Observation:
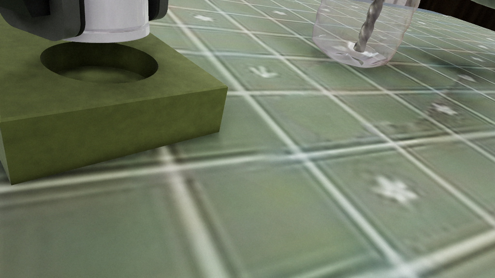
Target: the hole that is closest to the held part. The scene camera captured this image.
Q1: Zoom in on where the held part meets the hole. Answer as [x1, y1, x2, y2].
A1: [0, 0, 230, 230]
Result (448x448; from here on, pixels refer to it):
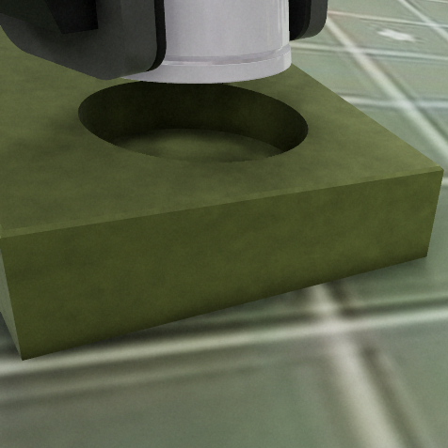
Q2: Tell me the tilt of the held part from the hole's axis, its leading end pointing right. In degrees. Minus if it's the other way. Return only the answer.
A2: +5
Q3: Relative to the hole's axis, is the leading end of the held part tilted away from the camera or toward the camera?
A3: toward
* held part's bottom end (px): (188, 58)
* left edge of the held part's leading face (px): (75, 55)
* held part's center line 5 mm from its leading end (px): (185, 25)
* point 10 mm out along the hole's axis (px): (199, 57)
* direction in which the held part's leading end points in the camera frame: [-0.10, 0.87, 0.48]
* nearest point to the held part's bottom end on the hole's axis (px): (199, 58)
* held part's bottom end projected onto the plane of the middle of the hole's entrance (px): (189, 117)
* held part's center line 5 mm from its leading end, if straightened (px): (188, 26)
